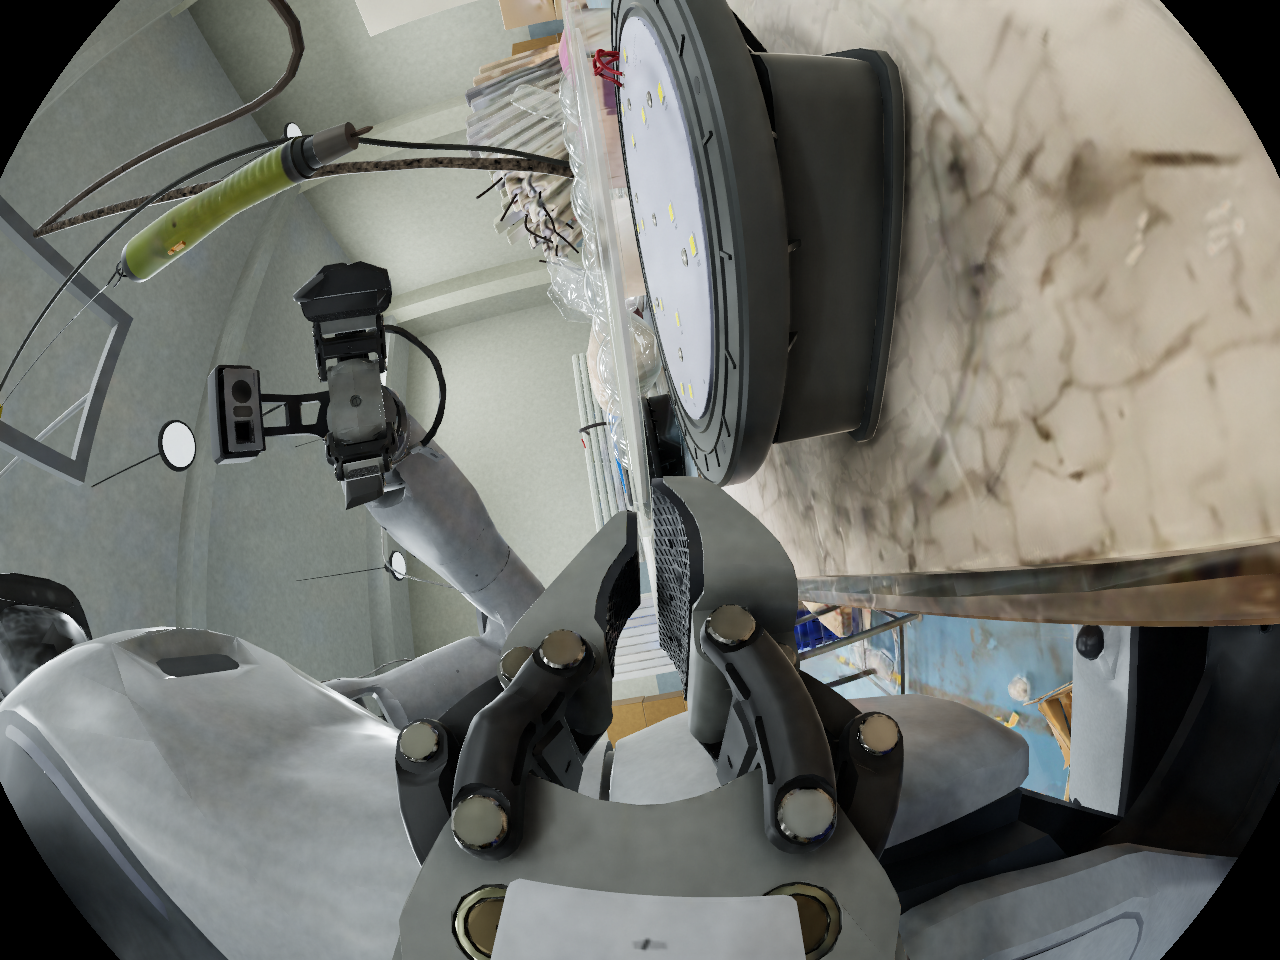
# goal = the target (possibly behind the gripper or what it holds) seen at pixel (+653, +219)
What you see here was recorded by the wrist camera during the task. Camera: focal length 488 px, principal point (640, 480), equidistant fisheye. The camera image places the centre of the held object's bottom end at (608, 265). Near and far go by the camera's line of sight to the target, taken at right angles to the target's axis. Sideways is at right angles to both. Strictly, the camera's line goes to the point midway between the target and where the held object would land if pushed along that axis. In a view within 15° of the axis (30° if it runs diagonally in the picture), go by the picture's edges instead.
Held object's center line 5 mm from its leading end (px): (595, 267)
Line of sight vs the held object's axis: 88 degrees
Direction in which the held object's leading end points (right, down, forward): [0.99, -0.15, 0.03]
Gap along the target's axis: 20 mm
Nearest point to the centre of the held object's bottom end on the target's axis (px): (601, 228)
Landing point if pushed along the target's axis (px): (660, 257)
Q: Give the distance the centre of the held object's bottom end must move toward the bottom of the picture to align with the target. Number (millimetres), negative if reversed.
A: -15
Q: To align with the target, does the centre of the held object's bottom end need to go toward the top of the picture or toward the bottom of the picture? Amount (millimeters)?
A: Up, 15 mm
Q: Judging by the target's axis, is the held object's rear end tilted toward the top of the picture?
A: Yes
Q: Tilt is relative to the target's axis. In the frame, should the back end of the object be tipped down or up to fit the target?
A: down
